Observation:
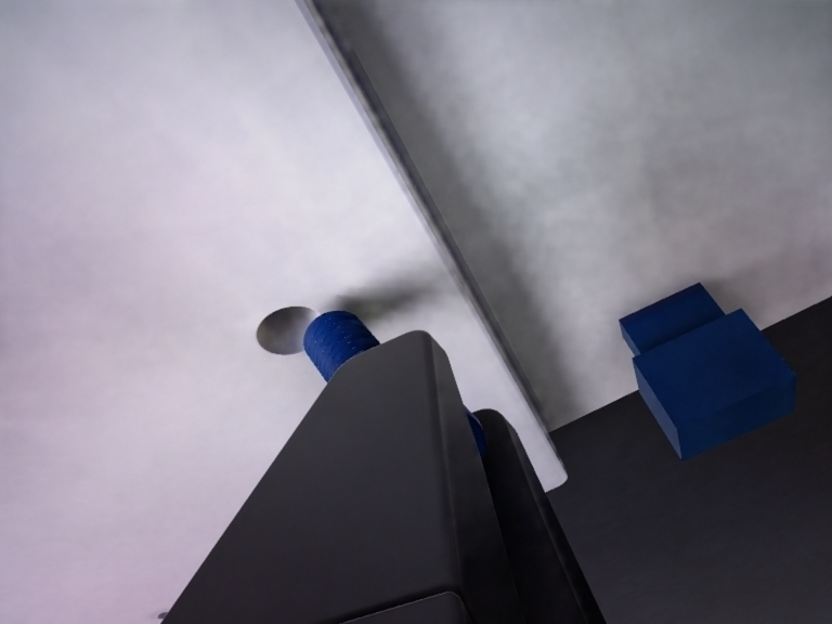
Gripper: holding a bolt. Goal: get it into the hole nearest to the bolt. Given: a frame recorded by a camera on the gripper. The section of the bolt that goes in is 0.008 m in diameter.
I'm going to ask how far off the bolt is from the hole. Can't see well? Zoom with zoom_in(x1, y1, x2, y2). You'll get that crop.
zoom_in(210, 200, 450, 440)
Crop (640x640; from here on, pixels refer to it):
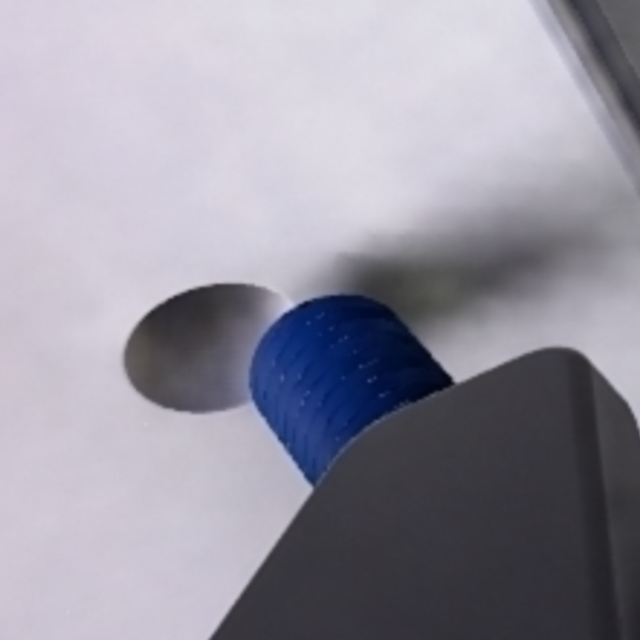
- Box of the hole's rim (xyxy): [126, 286, 305, 413]
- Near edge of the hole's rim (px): (199, 289)
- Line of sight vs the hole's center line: 47°
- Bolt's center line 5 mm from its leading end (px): (365, 410)
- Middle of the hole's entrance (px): (217, 351)
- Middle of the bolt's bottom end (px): (327, 362)
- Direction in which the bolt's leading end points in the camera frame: [-0.45, -0.43, 0.79]
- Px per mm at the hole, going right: 20.2
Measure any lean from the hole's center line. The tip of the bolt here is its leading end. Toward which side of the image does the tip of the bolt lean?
Left
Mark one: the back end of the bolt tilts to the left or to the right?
right
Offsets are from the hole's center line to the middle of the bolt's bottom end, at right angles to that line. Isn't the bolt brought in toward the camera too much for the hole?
Yes
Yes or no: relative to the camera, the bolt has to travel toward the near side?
No
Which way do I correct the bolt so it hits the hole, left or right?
left
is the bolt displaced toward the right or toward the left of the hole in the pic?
toward the right
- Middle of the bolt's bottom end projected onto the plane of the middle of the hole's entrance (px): (312, 309)
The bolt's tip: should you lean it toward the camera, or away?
toward
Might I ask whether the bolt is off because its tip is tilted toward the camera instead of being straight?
No
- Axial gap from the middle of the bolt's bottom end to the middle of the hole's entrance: 4 mm
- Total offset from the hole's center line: 5 mm
